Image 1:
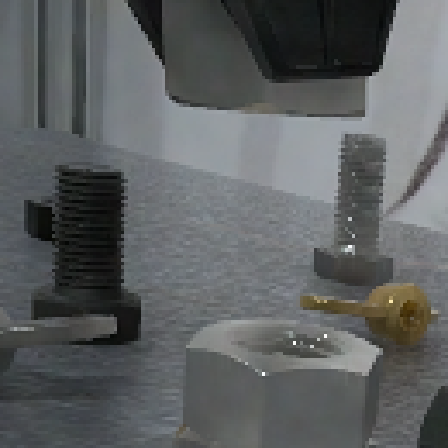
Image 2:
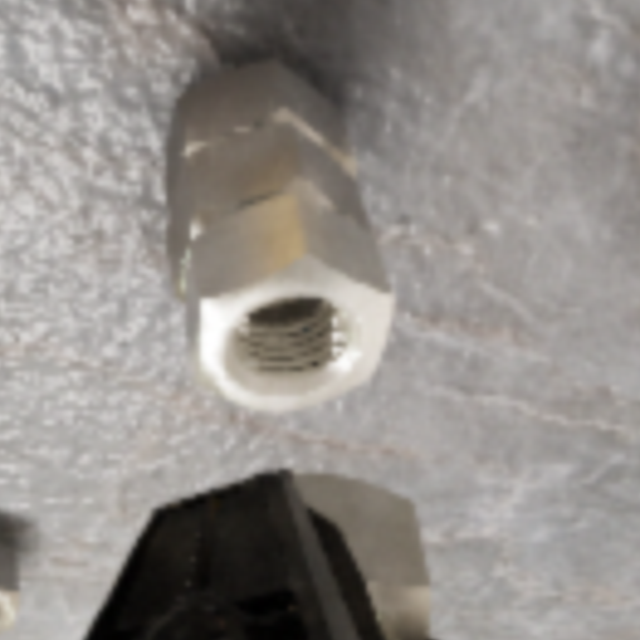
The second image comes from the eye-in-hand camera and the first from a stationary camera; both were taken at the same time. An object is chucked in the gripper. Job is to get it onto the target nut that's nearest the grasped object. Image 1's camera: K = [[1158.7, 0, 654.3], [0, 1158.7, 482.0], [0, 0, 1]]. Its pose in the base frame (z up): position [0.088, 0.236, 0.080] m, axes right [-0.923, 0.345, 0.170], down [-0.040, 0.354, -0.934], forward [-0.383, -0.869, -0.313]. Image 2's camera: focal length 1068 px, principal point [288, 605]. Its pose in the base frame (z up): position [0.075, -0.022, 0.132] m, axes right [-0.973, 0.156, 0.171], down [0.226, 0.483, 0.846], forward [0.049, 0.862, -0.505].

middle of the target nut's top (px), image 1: [290, 339]
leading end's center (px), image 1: [271, 111]
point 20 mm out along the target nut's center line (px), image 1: [301, 190]
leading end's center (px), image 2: [301, 541]
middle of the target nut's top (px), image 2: [293, 347]
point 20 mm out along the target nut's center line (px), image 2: [324, 476]
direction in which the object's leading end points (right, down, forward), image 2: [-0.09, -0.85, 0.53]
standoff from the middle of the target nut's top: 29.3 mm
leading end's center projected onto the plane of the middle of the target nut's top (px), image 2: [258, 343]
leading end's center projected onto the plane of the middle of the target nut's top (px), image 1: [257, 333]

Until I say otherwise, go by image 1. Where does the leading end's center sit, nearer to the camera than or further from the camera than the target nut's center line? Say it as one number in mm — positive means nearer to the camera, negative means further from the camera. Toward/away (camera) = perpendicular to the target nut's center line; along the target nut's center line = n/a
-1.9

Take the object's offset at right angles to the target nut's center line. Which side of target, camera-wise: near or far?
Far.

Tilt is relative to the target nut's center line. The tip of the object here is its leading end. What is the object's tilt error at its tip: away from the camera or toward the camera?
The tip is off by 2° toward the camera.

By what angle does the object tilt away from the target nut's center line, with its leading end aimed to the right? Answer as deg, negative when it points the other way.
5

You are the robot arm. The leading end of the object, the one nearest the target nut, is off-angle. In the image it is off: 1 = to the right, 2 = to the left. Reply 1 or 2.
1
